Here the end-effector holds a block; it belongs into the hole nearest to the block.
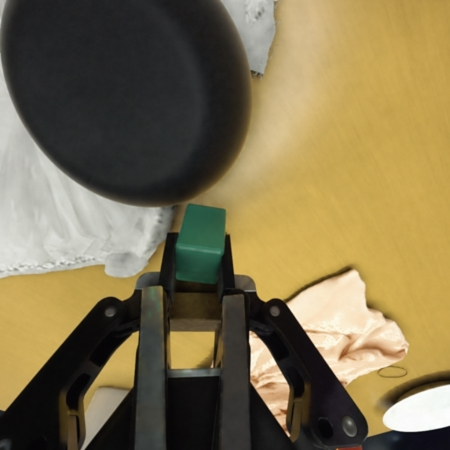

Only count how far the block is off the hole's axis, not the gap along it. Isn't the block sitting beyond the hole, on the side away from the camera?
Yes

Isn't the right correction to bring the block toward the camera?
Yes

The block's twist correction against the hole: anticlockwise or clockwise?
The twist correction is anticlockwise.

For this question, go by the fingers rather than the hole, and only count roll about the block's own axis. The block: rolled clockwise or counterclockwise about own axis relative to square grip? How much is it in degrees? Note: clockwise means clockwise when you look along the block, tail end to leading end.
clockwise, 6°
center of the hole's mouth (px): (197, 264)
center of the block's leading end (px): (199, 259)
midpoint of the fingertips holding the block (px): (199, 242)
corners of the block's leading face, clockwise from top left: (186, 237), (219, 242), (215, 285), (175, 280)
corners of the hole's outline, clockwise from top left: (179, 240), (218, 241), (218, 293), (170, 292)
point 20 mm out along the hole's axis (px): (196, 249)
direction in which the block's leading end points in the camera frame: [-0.16, 0.71, 0.68]
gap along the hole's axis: 4.7 mm
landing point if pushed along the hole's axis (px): (199, 262)
